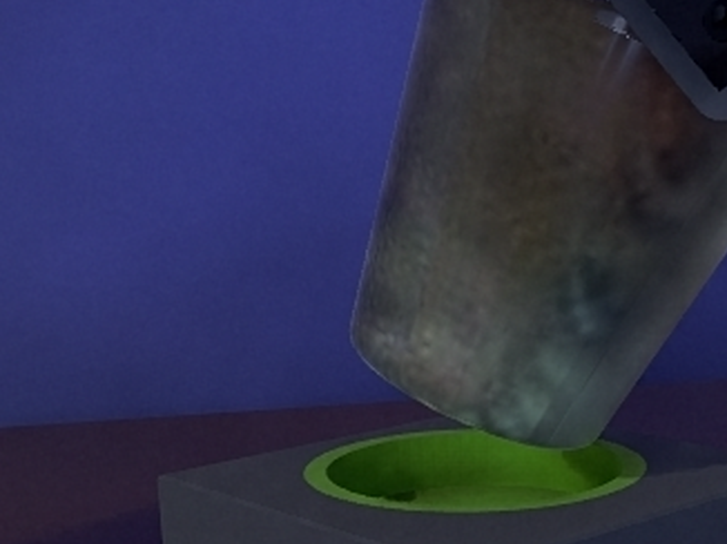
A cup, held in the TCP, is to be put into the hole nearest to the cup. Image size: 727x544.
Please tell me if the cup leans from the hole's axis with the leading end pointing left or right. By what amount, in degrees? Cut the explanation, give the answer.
left, 24°
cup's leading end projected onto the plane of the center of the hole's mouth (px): (473, 467)
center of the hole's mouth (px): (475, 465)
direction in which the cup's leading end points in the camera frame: [-0.40, 0.88, 0.27]
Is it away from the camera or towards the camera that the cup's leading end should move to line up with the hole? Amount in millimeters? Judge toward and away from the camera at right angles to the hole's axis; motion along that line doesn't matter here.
away, 1.2 mm
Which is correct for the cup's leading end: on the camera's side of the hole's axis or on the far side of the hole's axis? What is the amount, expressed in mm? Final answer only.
camera's side, 1.2 mm
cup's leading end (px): (470, 389)
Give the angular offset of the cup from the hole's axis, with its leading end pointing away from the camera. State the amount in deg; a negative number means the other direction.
6
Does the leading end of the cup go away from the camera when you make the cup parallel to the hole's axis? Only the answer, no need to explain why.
no
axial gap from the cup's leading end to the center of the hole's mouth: 15.4 mm
